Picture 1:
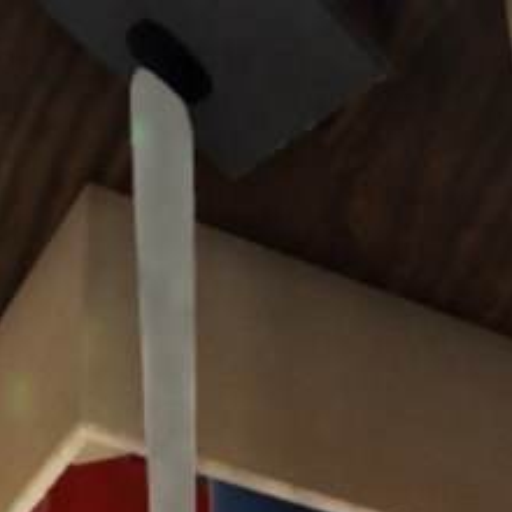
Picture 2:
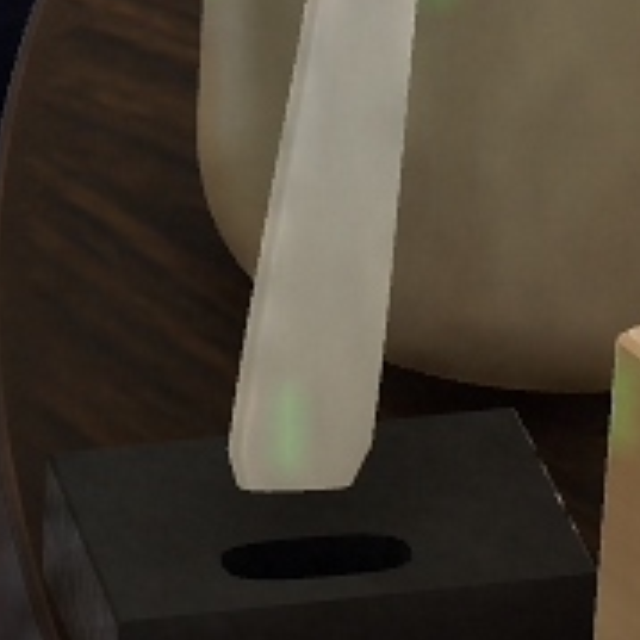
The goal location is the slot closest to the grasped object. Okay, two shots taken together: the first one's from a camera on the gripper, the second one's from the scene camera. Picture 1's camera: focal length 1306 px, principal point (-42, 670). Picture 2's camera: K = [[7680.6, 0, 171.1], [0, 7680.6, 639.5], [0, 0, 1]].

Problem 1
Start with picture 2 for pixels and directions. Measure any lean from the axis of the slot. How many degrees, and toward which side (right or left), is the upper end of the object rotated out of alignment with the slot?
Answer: 4° to the right
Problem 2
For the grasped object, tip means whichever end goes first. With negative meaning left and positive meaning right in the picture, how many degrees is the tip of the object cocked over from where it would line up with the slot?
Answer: -4°
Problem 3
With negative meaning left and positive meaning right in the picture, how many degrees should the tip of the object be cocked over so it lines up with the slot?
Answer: 4°
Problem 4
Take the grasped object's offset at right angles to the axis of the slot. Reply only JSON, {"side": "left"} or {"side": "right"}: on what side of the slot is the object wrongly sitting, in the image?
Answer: {"side": "left"}
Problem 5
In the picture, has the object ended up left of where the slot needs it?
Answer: Yes
